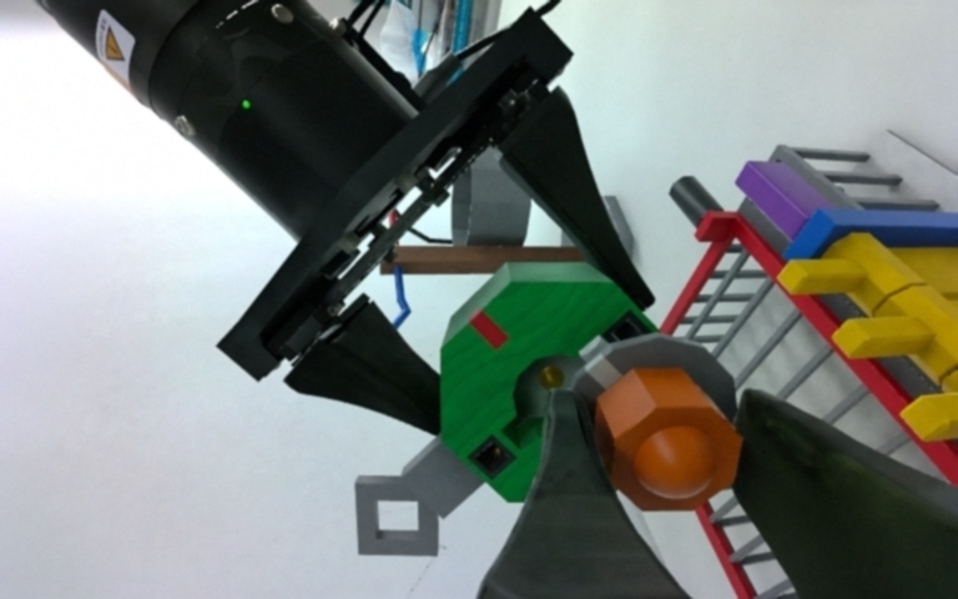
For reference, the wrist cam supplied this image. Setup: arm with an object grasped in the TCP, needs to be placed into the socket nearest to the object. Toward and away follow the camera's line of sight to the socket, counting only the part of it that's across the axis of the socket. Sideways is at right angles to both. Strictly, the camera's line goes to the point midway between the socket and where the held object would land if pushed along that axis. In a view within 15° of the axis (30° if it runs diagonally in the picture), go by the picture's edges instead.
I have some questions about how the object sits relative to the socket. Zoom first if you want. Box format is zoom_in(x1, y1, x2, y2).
zoom_in(440, 199, 840, 599)
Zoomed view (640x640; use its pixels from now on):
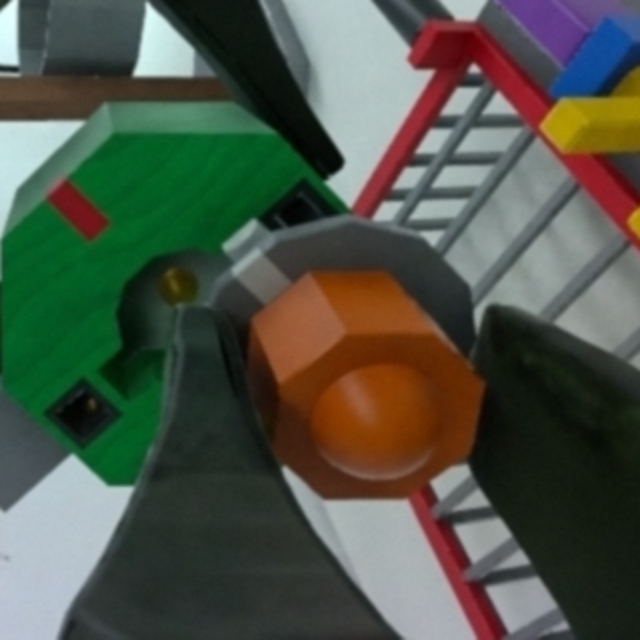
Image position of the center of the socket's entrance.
(189, 318)
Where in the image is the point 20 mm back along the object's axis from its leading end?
(346, 366)
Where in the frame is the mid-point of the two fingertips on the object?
(337, 358)
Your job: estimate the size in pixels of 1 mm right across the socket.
5.7
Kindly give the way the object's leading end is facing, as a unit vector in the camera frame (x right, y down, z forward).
[0.00, -0.34, 0.94]
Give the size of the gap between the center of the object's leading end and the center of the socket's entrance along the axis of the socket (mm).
7
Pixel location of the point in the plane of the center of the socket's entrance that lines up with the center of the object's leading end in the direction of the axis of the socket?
(295, 282)
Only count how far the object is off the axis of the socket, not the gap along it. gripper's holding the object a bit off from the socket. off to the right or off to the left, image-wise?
to the right
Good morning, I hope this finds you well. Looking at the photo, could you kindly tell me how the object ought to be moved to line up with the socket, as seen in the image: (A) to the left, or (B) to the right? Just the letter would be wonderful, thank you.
A
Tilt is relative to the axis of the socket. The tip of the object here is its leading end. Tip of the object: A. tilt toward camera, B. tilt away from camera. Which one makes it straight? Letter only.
B
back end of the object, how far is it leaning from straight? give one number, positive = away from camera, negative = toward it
+8°
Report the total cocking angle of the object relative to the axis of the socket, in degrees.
9
